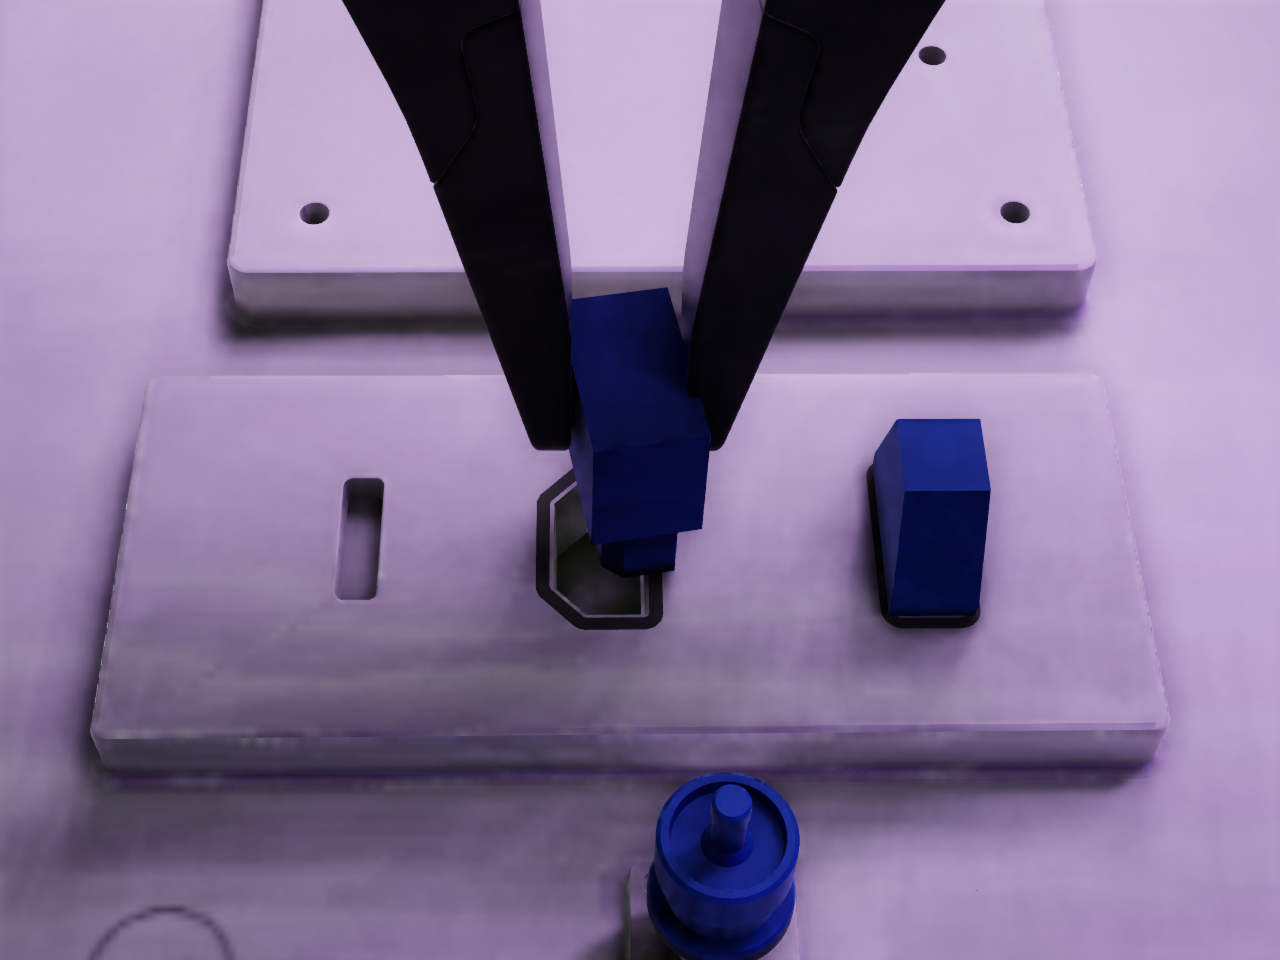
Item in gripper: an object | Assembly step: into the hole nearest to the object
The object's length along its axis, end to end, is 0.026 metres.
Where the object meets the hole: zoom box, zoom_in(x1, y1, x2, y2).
zoom_in(480, 340, 860, 720)
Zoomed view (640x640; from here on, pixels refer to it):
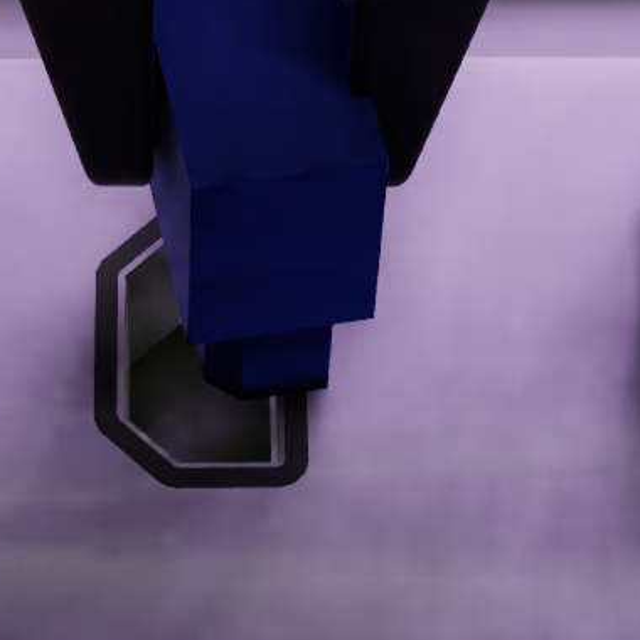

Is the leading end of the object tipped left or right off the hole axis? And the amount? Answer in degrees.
1° left

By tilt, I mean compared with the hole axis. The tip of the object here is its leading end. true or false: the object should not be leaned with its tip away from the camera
false

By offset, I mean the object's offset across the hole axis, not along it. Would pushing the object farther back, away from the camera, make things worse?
Yes

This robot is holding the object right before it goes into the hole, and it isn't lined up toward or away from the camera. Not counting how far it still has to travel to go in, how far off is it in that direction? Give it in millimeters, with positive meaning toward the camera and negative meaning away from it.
-3 mm

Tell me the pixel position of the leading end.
(244, 299)

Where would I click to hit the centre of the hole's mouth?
(199, 341)

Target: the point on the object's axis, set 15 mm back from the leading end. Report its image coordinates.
(250, 158)

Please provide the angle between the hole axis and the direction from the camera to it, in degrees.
34

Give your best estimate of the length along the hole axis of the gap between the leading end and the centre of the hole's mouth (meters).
0.001

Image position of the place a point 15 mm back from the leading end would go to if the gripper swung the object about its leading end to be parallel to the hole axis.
(247, 167)

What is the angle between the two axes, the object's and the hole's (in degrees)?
3
